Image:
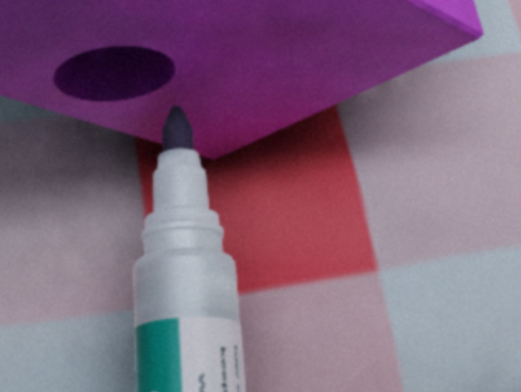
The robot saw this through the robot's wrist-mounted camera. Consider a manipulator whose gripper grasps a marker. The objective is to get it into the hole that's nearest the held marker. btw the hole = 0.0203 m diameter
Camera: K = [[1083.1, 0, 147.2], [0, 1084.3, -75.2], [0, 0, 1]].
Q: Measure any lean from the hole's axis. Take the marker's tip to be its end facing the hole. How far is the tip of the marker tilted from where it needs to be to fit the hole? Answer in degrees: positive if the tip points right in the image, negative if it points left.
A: +4°
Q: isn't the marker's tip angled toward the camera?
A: yes
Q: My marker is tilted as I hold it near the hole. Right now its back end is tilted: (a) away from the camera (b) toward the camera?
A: a
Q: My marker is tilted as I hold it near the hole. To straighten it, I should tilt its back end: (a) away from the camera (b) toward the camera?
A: b
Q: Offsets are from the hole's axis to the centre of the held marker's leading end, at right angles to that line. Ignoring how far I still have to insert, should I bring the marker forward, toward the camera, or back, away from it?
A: I should bring it forward.
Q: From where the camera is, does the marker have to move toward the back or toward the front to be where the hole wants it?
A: front
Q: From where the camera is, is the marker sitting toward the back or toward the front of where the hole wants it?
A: back
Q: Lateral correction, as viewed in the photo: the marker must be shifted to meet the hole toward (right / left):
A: Left
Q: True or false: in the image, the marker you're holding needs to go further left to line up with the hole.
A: True
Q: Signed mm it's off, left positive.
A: -9.7 mm
